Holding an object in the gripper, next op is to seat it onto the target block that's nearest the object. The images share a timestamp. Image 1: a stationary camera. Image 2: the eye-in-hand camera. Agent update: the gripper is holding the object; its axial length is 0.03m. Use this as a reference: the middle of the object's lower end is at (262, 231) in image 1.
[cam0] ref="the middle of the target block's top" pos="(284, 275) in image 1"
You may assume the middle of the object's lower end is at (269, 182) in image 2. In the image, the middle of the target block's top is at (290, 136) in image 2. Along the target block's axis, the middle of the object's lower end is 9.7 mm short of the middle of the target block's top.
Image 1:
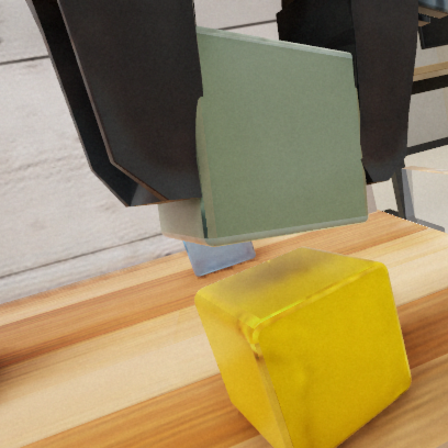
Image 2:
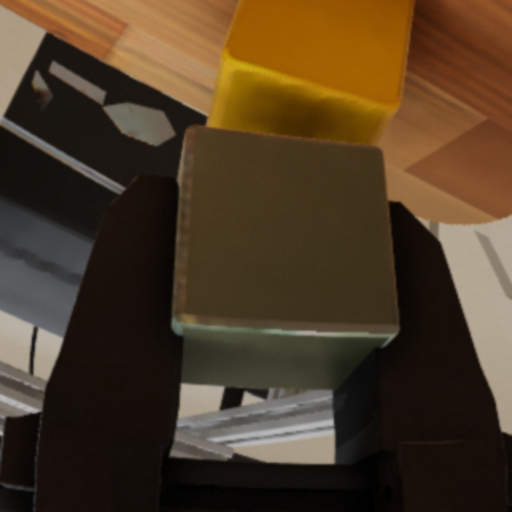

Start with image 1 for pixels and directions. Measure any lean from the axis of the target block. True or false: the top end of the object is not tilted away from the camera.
False
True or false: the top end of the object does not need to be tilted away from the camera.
True
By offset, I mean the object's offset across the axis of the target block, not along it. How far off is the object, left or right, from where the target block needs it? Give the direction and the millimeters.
1.6 mm left
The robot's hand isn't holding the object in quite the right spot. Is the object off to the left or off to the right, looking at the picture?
It's off to the left.
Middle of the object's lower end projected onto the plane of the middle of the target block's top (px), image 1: (276, 278)
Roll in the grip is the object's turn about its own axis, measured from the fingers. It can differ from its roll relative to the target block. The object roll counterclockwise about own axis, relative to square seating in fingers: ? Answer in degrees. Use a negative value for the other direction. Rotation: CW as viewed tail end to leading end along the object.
-1
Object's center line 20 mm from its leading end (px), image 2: (270, 298)
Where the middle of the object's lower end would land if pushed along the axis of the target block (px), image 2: (281, 133)
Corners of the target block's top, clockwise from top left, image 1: (191, 290), (305, 243), (386, 258), (250, 328)
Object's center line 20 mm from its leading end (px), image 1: (251, 123)
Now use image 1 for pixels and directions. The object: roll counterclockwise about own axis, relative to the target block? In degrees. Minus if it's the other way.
0
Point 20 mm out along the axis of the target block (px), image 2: (264, 241)
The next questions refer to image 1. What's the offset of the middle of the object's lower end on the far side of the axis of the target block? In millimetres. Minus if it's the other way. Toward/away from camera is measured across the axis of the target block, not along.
-0.4
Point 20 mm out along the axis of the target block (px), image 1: (255, 176)
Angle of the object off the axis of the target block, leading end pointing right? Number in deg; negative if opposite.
-10
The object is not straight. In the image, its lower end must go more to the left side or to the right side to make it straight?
right
